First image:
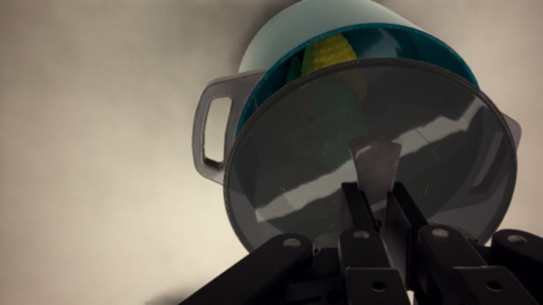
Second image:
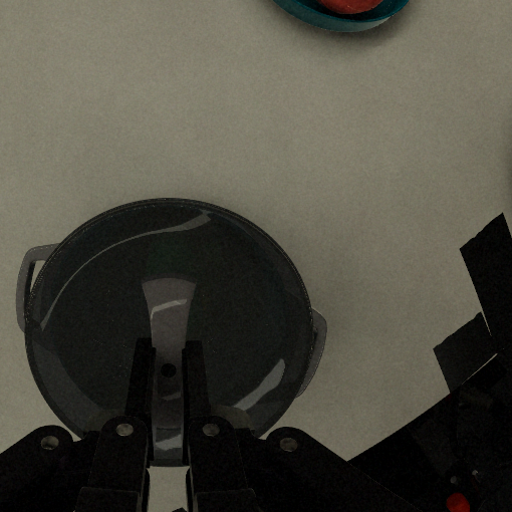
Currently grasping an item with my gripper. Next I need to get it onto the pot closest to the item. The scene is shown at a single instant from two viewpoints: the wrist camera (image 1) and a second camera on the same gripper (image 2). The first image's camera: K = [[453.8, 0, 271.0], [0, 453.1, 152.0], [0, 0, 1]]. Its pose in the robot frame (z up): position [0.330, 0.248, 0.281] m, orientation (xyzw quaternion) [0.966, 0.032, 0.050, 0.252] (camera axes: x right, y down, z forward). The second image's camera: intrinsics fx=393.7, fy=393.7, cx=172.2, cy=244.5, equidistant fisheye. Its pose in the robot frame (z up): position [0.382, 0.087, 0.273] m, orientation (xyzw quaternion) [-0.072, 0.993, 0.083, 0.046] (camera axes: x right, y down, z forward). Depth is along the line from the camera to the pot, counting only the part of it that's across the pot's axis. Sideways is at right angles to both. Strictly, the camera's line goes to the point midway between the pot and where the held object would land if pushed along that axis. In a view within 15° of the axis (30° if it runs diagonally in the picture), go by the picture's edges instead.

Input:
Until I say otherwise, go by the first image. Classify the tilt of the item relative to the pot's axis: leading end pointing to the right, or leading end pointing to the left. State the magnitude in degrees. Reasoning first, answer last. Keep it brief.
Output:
Leading end at [365, 192]
10 mm back along its center line: [369, 208]
If it were straight, that would be at [372, 207]
The difference has a component of 2.8 px to the left
At about 2.67 px/mm, that's 2.8 / 2.67 = 1.0 mm
Its back end leans asin(1.0 / 10) = 6° that way, so its leading end points to the right
Answer: right, 6°

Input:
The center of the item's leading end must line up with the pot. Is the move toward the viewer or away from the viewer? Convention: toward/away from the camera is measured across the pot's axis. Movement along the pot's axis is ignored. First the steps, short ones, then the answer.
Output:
The first image: leading end at [365, 192], pot at [361, 150]
The second image: leading end at [168, 348], pot at [164, 329]
Let g be the gap along the axis, d the offset away from the first image's camera, and s the offset to the right in the first image
s ≈ -5.9 mm
In the first image it looks 15.7 mm out along the axis: 0.55 g + 0.84 d + 0.02 s = 15.7
In the second image it looks 6.2 mm out along the axis: 0.38 g - 0.69 d + 0.62 s = 6.2
Solving: g = 27.5 mm, d = 0.8 mm
Answer: toward
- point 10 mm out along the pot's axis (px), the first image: [367, 162]
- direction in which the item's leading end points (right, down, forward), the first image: [0.02, -0.52, 0.86]
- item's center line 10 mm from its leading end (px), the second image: [168, 359]
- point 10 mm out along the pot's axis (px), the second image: [161, 338]
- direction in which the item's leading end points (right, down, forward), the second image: [0.00, -0.14, 0.99]
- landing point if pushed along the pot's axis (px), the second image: [175, 323]
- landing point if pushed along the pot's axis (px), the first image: [349, 158]
